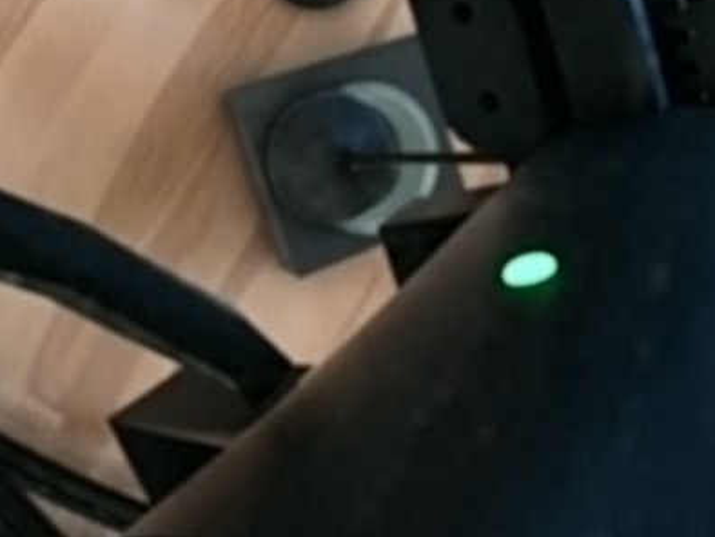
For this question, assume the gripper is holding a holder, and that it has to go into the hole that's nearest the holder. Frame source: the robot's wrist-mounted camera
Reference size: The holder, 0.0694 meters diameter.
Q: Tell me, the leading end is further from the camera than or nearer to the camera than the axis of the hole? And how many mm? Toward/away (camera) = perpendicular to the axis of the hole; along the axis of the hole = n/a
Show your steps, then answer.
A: Leading end at [331, 157], hole at [370, 157]
Gap along the axis ≈ 10.6 mm
Pushed straight in, it lands at [325, 157]
Its miss has a component of 45.4 px nearer to the camera
Scale that way ≈ 1.71 px/mm
Offset = 45.4 / 1.71 = 26.5 mm
Final answer: nearer, 26.5 mm

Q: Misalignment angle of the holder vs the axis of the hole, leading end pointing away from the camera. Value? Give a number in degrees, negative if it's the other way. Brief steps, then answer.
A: If it were straight, the holder would be seen about 19° from end-on
It's seen about 22° from end-on
Its back end leans 22 - 19 = 3° further from the camera, so its leading end points nearer to the camera
Final answer: -3
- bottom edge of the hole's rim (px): [369, 221]
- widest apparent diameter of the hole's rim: 128 px
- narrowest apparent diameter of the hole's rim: 118 px
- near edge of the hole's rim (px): [309, 156]
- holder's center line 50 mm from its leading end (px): [373, 158]
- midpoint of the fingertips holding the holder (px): [683, 139]
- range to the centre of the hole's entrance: 35.9 cm
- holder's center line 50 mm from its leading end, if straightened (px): [367, 158]
